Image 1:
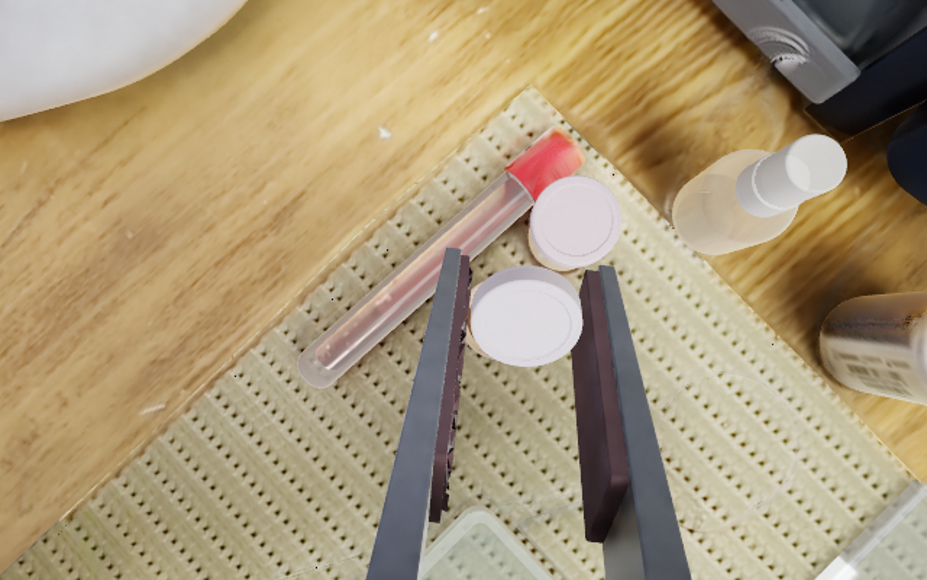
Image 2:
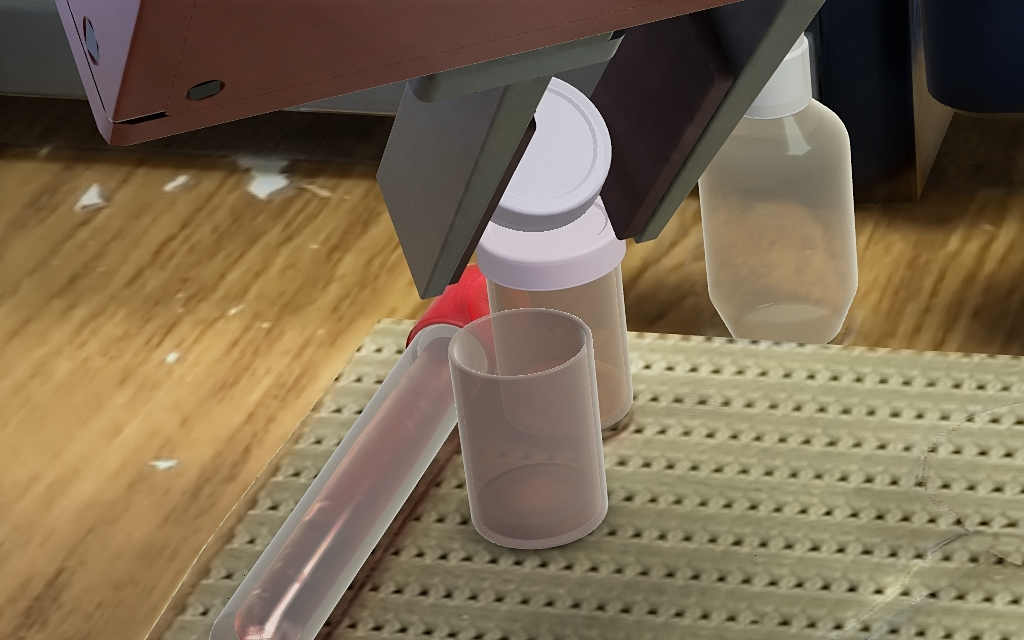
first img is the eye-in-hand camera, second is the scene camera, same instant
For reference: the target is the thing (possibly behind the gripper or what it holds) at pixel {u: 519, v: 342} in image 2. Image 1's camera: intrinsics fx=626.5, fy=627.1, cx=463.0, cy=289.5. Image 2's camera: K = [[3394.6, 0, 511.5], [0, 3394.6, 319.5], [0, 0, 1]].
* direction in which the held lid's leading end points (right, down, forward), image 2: [-0.20, 0.43, 0.88]
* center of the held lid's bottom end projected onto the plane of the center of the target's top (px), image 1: [519, 313]

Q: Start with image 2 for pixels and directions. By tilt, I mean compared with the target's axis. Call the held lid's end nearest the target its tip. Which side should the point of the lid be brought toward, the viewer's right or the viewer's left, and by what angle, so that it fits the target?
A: The viewer's right, 15°

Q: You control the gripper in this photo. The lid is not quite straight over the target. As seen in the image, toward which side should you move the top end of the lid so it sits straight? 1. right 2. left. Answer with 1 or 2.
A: 2
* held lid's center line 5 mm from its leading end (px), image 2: [531, 143]

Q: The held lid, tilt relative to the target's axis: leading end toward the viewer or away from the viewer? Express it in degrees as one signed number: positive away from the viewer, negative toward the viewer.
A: +37
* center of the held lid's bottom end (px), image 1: [525, 310]
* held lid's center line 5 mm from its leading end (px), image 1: [526, 324]
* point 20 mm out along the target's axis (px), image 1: [501, 317]
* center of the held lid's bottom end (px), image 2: [524, 159]
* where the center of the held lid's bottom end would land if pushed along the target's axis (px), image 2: [544, 327]

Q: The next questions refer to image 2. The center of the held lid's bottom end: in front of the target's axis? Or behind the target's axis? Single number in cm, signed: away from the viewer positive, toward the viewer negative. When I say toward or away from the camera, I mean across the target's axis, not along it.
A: +0.3
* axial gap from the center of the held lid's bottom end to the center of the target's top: 2.8 cm
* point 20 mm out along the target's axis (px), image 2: [505, 221]
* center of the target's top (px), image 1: [500, 318]
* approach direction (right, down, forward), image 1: [0.04, 0.06, 1.00]
